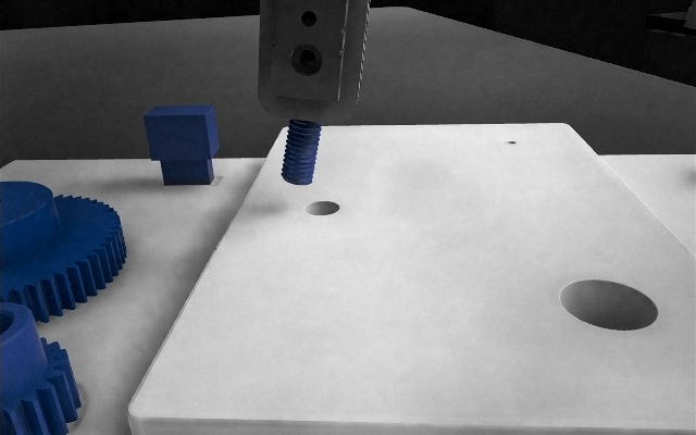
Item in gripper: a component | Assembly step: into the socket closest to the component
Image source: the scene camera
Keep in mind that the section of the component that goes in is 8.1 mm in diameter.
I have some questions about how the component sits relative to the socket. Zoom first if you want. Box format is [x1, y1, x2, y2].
[240, 90, 390, 240]
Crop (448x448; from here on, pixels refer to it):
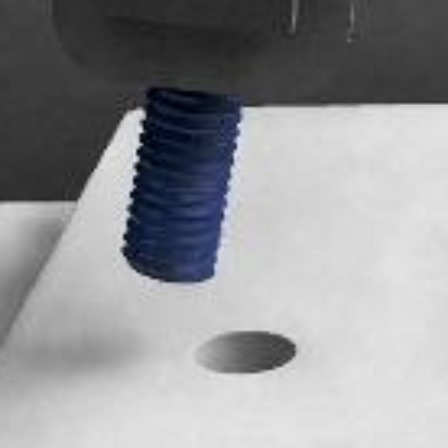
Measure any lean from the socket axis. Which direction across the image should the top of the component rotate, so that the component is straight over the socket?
Left
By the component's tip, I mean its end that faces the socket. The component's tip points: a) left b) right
a
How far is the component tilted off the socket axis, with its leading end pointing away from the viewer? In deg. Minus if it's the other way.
+3
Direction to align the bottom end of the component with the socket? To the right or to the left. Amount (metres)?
0.0061 m right
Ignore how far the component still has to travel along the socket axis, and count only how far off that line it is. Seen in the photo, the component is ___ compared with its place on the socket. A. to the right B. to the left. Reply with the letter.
B
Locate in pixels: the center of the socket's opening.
(243, 350)
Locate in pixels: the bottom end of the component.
(167, 264)
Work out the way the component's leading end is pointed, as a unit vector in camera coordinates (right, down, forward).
[-0.19, 0.88, 0.44]
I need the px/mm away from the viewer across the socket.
4.7
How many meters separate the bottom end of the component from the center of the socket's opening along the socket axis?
0.0082 m
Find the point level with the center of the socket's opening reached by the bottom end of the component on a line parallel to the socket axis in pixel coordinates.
(174, 350)
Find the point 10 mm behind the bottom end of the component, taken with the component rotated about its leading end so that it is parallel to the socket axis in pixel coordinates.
(159, 152)
